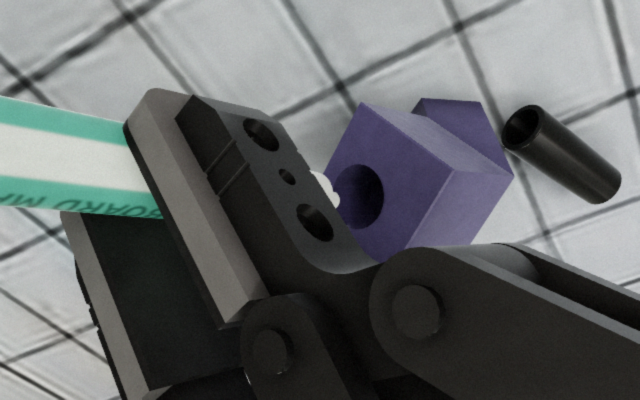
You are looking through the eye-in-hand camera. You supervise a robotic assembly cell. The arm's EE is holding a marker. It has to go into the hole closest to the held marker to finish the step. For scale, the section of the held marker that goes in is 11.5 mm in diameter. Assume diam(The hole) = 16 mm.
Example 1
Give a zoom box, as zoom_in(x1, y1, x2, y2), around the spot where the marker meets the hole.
zoom_in(260, 120, 400, 260)
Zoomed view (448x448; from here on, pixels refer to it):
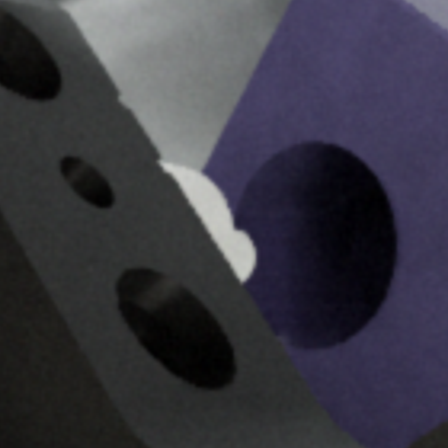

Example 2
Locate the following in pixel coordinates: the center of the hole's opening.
(310, 245)

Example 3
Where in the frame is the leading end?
(249, 260)

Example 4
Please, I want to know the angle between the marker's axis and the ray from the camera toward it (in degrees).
38 degrees

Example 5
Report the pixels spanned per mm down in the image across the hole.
12.9

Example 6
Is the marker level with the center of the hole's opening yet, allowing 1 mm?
No

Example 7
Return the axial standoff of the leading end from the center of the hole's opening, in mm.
12 mm

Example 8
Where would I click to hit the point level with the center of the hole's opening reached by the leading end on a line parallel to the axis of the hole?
(347, 262)

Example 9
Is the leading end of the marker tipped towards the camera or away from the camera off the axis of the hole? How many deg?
Away, 1 degree

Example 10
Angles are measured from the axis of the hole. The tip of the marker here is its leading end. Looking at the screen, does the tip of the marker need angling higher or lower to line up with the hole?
Higher

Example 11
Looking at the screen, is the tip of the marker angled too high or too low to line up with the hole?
Too low

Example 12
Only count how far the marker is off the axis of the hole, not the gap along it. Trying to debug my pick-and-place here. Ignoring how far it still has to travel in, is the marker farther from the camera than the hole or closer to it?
Closer

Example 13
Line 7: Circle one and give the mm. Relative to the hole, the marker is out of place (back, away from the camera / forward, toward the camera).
Forward, toward the camera, 4 mm
